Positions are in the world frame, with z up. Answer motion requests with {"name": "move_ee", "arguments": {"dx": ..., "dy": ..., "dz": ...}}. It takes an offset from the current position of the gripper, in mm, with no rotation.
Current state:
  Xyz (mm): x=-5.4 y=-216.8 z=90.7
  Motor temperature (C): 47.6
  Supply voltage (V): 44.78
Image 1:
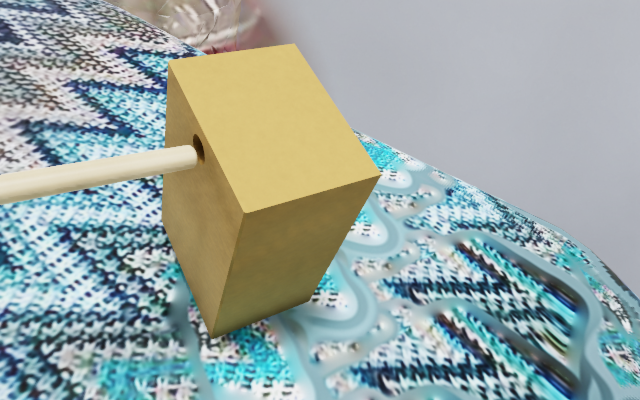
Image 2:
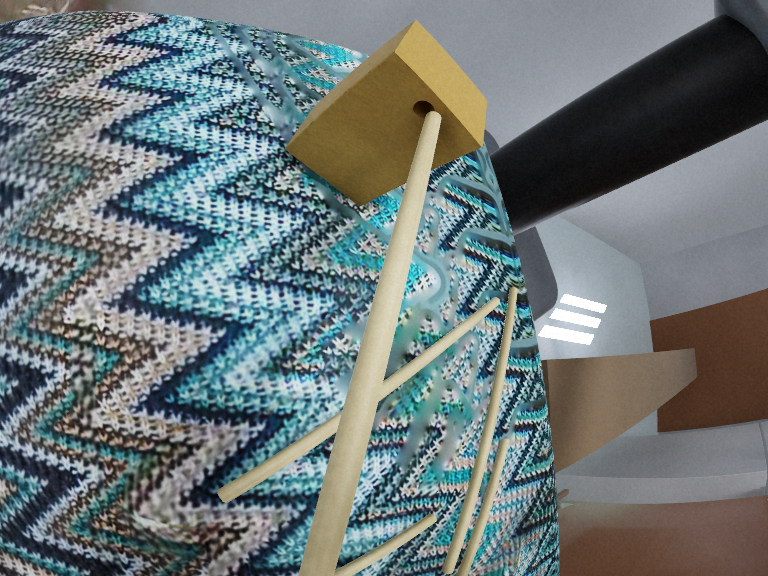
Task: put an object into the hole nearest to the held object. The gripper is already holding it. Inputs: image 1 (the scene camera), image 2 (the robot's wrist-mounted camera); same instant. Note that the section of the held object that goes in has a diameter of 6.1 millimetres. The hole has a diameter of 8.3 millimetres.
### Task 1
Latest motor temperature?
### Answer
47.6 C
